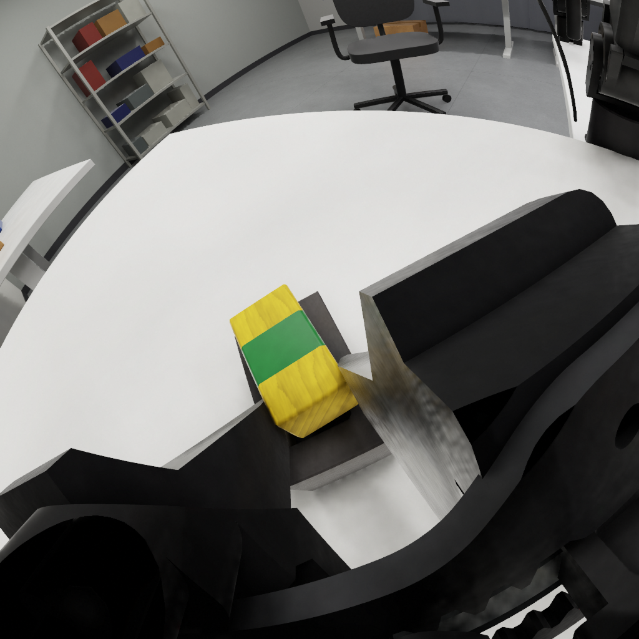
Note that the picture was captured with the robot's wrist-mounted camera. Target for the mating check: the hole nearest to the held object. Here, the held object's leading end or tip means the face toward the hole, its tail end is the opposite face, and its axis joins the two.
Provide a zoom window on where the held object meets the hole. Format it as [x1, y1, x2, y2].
[170, 260, 440, 530]
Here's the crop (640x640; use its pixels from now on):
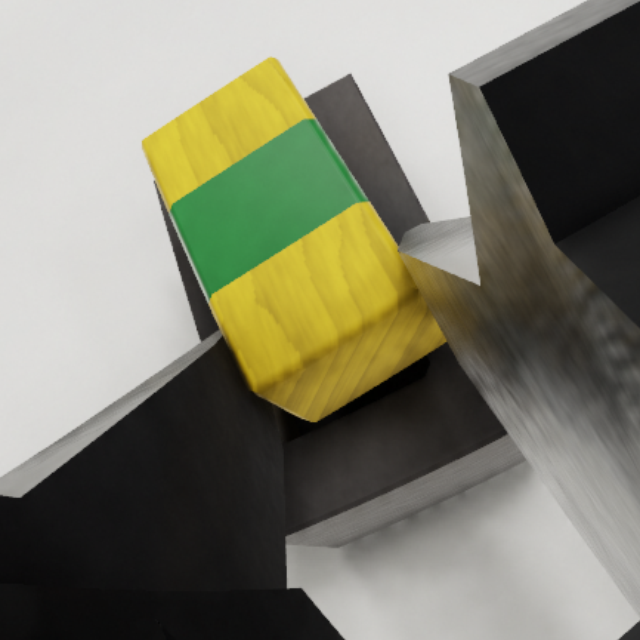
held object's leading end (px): (314, 264)
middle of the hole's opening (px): (300, 279)
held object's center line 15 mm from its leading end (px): (278, 225)
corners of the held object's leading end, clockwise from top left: (198, 200), (318, 122), (457, 338), (310, 429)
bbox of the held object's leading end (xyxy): [198, 122, 457, 429]
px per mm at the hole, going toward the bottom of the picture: 5.9
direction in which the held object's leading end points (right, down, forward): [0.29, 0.50, 0.82]
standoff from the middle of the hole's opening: 1.2 mm
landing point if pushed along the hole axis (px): (316, 266)
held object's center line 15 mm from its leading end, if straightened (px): (277, 225)
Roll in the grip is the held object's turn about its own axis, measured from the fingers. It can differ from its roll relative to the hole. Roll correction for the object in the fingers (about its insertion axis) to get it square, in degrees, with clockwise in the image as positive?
6°
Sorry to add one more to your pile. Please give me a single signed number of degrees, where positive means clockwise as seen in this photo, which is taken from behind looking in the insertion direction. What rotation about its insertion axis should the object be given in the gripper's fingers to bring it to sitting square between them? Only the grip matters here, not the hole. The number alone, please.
6
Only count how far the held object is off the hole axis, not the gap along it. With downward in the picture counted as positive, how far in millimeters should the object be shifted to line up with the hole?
+1.9 mm
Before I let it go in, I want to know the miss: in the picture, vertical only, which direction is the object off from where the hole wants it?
Up
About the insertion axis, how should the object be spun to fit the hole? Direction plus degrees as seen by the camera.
CW 6°
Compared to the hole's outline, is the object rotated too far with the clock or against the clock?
against
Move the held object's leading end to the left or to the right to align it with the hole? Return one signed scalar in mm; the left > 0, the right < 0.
2.6
